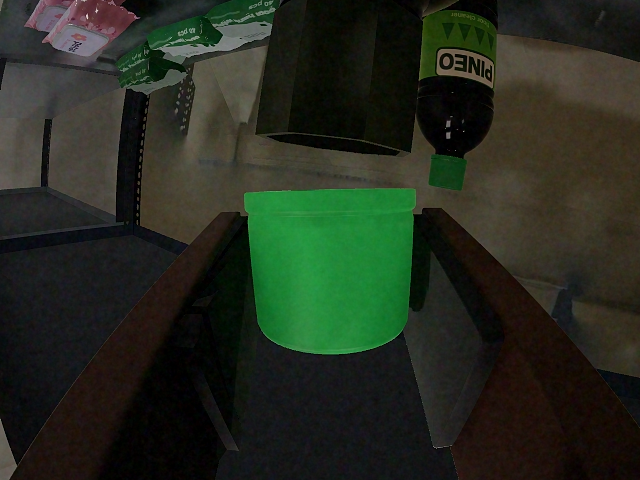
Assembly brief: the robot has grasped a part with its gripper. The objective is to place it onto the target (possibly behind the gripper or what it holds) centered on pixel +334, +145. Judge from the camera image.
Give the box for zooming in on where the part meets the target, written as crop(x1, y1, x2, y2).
crop(180, 90, 470, 380)
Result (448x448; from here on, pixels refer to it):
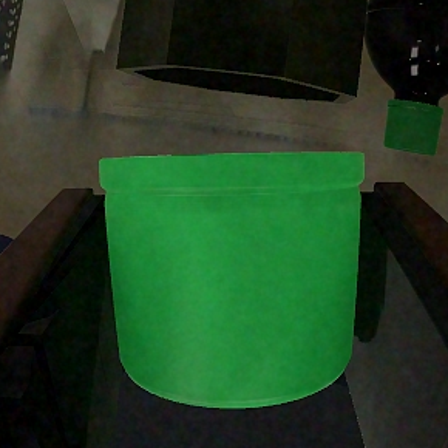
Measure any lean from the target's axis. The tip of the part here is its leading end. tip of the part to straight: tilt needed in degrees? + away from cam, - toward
-3°
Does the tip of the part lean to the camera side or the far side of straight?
It leans to the far side, by 3°.
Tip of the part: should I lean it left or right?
Right.
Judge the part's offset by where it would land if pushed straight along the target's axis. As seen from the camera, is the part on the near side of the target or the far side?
far
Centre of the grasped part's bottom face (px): [231, 153]
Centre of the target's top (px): [237, 85]
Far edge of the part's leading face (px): [232, 153]
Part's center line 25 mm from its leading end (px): [235, 357]
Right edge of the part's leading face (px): [360, 152]
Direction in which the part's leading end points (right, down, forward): [-0.03, -0.99, -0.16]
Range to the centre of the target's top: 5.2 cm
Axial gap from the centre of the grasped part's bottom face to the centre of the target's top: 0.7 cm
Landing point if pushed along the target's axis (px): [239, 90]
